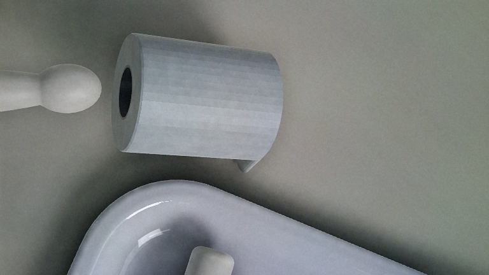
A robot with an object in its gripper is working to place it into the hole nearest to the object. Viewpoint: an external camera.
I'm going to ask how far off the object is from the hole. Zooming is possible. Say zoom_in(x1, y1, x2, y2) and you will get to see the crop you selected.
zoom_in(30, 20, 170, 160)
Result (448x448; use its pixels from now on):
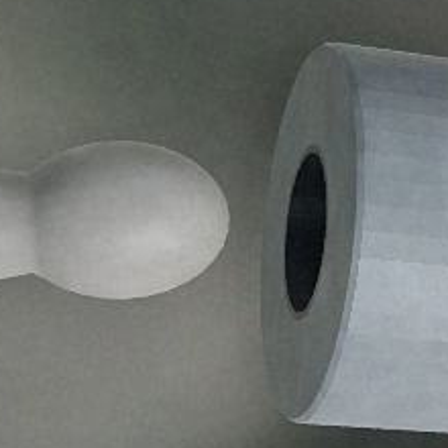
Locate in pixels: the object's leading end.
[229, 216]
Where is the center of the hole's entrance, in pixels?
[305, 232]
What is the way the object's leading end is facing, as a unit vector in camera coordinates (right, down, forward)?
[0.99, -0.05, 0.16]
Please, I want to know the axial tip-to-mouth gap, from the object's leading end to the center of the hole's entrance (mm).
7.8 mm
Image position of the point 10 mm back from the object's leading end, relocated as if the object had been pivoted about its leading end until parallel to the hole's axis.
[118, 205]
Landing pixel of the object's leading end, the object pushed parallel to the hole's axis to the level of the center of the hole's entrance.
[312, 225]
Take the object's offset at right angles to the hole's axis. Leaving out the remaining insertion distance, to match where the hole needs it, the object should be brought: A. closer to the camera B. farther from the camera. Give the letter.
B
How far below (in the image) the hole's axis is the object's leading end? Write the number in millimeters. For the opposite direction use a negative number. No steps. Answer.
-0.8
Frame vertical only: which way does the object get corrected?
Toward the bottom
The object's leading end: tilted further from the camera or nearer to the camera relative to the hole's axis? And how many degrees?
Nearer, 14.6°
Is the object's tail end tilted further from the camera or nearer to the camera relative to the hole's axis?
Further
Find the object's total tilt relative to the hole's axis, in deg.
16.5°
